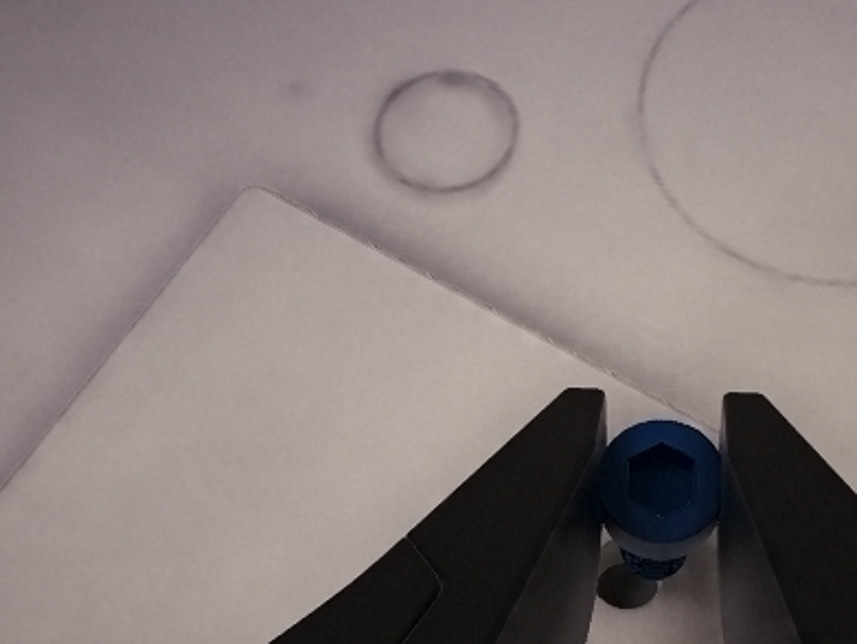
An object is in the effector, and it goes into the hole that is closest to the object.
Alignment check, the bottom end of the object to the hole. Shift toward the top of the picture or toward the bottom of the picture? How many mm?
1.9 mm down

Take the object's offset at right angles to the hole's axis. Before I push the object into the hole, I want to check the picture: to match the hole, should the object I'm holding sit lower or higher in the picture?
lower

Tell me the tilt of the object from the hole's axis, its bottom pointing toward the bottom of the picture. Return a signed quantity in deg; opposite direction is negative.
0
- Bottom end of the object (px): (653, 547)
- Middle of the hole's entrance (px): (626, 572)
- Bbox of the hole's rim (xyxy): [590, 537, 663, 608]
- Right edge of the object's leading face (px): (687, 546)
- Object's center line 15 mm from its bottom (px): (657, 513)

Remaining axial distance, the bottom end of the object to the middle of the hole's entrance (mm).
Can't tell exactly from nearly end-on: probably 0 to 14 mm. A look from the side would help.
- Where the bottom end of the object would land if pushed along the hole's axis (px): (652, 557)
